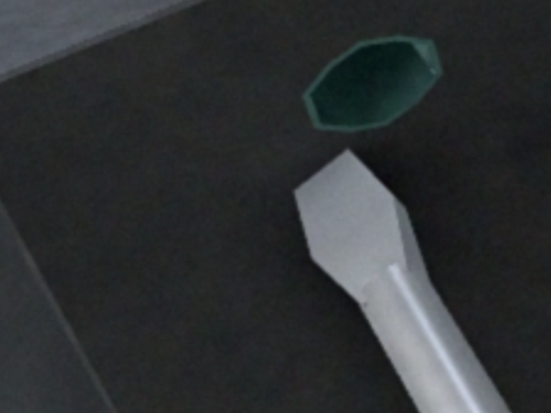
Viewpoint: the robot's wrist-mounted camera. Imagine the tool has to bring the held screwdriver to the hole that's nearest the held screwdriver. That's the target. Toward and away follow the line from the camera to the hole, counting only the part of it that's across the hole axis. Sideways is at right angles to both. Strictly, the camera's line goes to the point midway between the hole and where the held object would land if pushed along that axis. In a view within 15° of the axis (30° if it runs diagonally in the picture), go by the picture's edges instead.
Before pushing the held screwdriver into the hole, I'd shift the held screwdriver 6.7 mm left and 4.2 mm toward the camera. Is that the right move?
Not yet. That move goes the wrong way. Swing the held screwdriver's back end 10 degrees toward the camera, pivoting on its leading end. Shift the held screwdriver 6.7 mm right and 4.2 mm toward the camera. Then slide it straight in.
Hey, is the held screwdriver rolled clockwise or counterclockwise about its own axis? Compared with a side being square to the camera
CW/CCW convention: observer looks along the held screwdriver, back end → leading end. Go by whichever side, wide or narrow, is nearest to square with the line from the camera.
Counterclockwise
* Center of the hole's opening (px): [373, 84]
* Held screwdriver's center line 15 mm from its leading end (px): [404, 308]
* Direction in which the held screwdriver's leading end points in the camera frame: [-0.45, -0.58, 0.68]
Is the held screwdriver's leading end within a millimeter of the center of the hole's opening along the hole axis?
Yes
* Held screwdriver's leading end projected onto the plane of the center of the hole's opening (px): [321, 168]
